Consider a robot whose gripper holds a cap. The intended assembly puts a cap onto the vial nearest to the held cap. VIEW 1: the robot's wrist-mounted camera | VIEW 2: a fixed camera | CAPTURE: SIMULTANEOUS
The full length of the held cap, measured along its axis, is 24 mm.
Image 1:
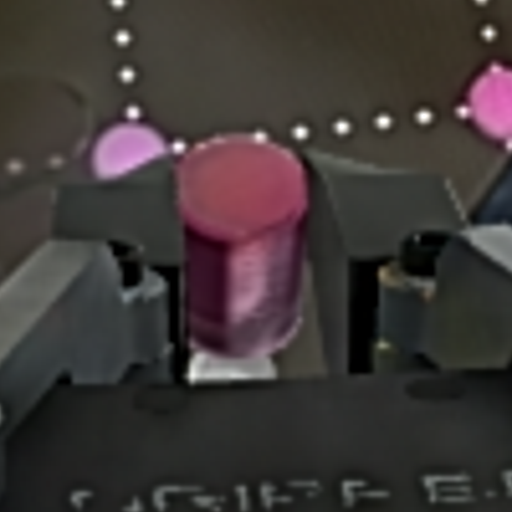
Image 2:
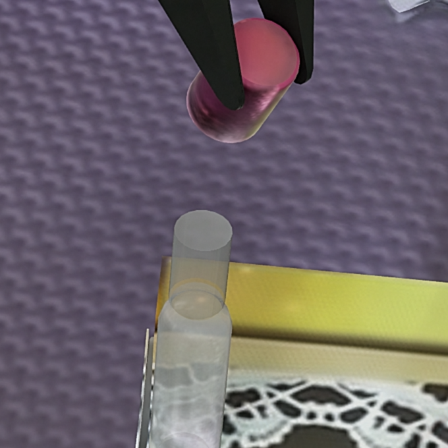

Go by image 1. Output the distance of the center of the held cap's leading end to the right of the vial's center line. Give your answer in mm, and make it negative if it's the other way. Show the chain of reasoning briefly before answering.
Lower end at (235, 308), vial at (231, 378)
Gap along the axis ≈ 35.9 mm
Pushed straight on, it lands at (218, 372)
Its miss has a component of 12.7 px left
Scale that way ≈ 6.96 px/mm
Offset = 12.7 / 6.96 = 1.8 mm
Final answer: -1.8

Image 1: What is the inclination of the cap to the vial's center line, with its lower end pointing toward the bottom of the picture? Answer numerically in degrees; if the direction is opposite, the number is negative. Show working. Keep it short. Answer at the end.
Lower end at (235, 308)
20 mm back along its center line: (239, 203)
If it were straight, that would be at (246, 263)
The difference has a component of 64.9 px toward the top of the picture
At about 8.12 px/mm, that's 64.9 / 8.12 = 8.0 mm
Its upper end leans asin(8.0 / 20) = 24° that way, so its lower end points toward the bottom of the picture
Final answer: 24
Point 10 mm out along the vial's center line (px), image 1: (236, 362)
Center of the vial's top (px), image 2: (203, 230)
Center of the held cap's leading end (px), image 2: (224, 106)
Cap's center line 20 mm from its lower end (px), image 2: (256, 61)
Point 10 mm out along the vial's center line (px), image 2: (206, 196)
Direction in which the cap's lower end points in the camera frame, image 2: [-0.31, 0.41, 0.86]
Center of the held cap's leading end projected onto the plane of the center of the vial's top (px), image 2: (212, 229)

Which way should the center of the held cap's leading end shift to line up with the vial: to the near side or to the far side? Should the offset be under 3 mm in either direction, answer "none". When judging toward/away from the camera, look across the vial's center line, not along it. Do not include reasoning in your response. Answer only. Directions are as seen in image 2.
none

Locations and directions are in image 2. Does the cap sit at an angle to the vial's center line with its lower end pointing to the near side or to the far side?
Far side

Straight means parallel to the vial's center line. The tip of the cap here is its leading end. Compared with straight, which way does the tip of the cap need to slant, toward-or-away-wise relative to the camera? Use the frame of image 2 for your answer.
Toward the camera
